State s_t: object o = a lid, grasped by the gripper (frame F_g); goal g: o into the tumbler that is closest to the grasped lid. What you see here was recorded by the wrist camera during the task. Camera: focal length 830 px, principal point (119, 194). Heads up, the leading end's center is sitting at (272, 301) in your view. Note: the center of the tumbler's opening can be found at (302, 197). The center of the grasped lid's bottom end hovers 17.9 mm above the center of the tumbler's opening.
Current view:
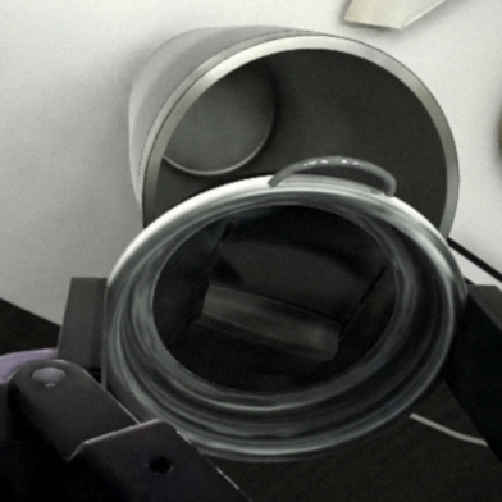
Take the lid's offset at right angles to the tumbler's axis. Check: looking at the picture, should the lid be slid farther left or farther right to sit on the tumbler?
Farther right
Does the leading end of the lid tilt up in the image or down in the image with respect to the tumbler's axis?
up
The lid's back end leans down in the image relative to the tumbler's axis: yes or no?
yes
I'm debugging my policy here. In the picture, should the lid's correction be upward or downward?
Upward
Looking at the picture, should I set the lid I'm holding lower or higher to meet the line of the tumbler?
higher
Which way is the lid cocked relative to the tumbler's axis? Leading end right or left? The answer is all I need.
right
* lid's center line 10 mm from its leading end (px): (279, 334)
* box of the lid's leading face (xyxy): [116, 166, 431, 410]
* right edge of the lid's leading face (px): (429, 304)
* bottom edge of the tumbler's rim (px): (294, 335)
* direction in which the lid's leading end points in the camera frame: [0.02, -0.54, 0.84]
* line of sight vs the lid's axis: 41°
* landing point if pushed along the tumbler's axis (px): (254, 271)
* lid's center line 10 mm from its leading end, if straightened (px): (284, 320)
